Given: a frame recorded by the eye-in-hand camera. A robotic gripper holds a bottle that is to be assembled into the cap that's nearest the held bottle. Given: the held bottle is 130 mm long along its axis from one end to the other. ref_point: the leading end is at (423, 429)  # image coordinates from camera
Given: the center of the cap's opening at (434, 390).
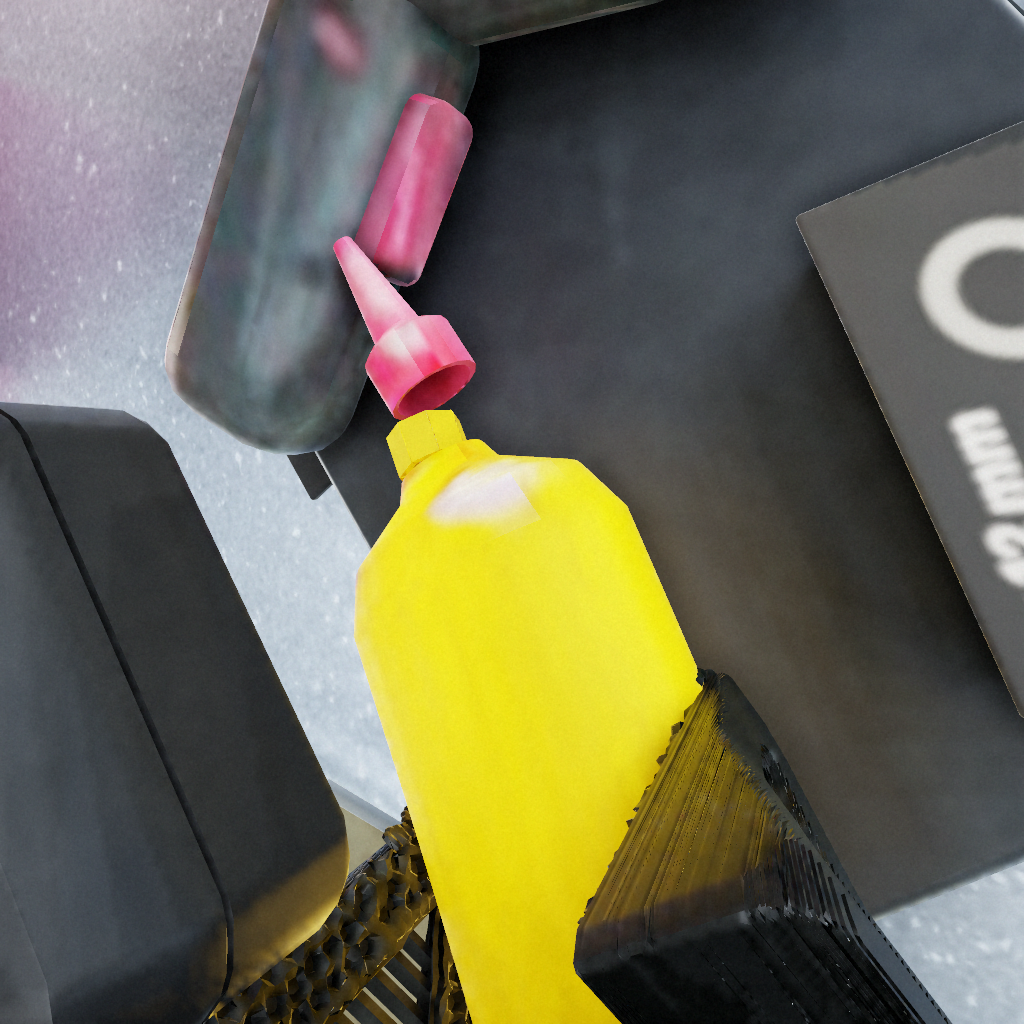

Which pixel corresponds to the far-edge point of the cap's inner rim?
(440, 402)
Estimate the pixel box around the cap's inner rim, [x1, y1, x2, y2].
[397, 364, 469, 414]
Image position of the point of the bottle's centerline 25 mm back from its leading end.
(462, 540)
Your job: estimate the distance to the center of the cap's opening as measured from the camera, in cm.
16.2 cm
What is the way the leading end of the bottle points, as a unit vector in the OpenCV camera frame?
[-0.34, -0.88, 0.33]
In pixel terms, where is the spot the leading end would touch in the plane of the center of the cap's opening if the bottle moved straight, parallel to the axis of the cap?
(410, 407)
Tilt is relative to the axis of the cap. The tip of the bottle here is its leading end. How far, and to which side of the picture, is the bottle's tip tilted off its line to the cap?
10° to the right
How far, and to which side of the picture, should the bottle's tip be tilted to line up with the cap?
10° to the left
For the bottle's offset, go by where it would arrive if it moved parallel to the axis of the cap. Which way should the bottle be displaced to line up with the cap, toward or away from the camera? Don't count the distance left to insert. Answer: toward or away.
toward
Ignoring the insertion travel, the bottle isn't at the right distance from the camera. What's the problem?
It's too far from the camera.
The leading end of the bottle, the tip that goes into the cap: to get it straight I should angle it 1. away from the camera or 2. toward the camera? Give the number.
2
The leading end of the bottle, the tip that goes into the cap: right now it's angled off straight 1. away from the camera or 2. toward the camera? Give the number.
1
